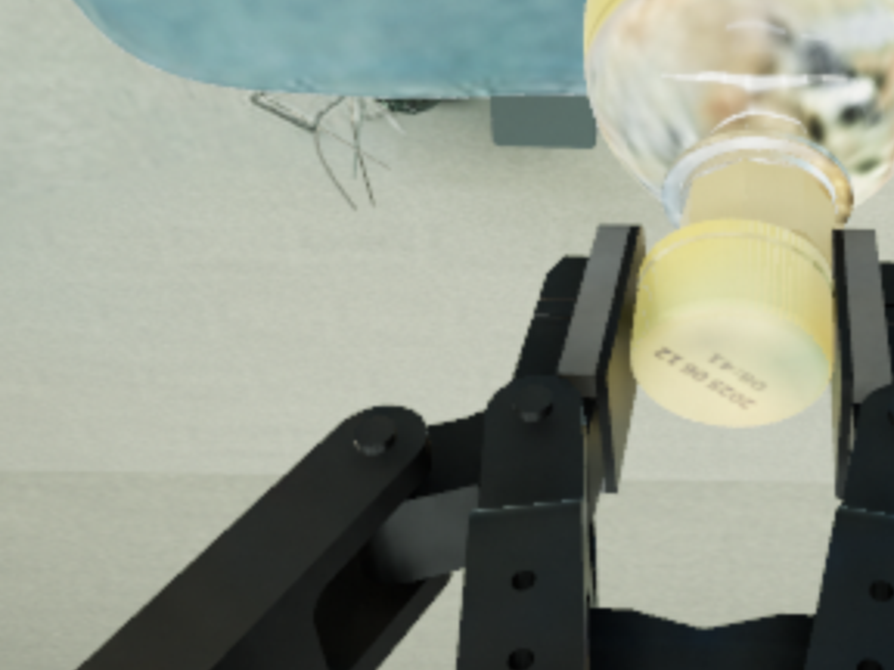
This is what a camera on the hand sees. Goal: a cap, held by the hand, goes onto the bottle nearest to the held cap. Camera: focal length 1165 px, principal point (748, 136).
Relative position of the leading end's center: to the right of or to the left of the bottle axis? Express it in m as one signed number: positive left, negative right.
0.0029
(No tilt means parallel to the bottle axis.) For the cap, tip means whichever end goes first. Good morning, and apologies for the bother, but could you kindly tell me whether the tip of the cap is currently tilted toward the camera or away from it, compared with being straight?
Away
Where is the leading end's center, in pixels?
(736, 285)
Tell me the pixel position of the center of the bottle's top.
(755, 272)
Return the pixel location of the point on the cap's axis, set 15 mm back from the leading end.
(731, 363)
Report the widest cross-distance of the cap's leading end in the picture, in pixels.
196 px
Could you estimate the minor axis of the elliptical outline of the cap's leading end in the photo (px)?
128 px
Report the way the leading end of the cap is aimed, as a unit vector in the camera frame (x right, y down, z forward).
[0.04, -0.67, 0.74]
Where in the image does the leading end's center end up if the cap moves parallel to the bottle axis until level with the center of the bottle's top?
(736, 272)
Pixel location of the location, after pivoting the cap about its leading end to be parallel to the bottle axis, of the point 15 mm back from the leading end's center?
(732, 367)
